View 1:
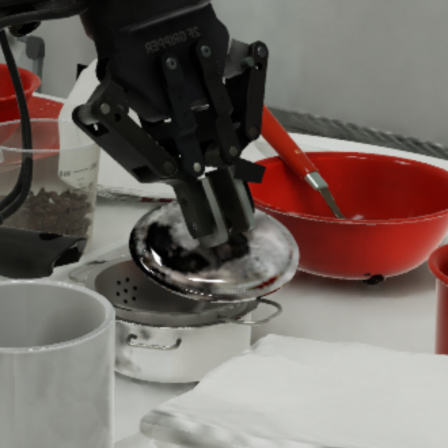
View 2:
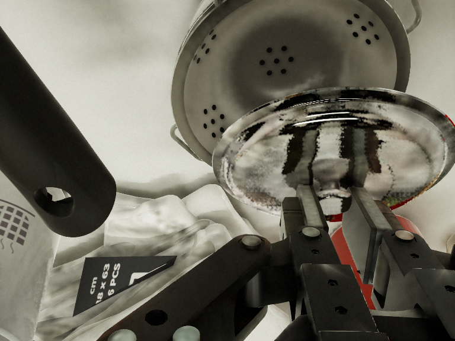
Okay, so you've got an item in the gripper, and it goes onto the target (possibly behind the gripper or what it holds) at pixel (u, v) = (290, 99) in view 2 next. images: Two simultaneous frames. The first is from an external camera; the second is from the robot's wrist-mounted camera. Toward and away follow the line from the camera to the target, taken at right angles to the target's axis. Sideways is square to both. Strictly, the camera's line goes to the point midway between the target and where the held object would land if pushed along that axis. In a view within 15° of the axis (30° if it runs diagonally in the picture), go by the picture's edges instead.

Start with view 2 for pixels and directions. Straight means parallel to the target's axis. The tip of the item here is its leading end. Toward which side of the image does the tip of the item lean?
Right
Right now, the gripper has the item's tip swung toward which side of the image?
Right
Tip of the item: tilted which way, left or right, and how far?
13.4° to the right
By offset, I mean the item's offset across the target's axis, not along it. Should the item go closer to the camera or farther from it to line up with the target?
Closer
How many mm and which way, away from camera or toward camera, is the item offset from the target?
23.5 mm away from the camera.
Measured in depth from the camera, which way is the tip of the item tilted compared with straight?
Toward the camera
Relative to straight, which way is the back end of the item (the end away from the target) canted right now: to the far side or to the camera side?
Far side
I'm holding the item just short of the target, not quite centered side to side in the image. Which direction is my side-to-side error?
Rightward.
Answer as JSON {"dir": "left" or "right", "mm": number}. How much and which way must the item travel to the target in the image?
{"dir": "left", "mm": 4.5}
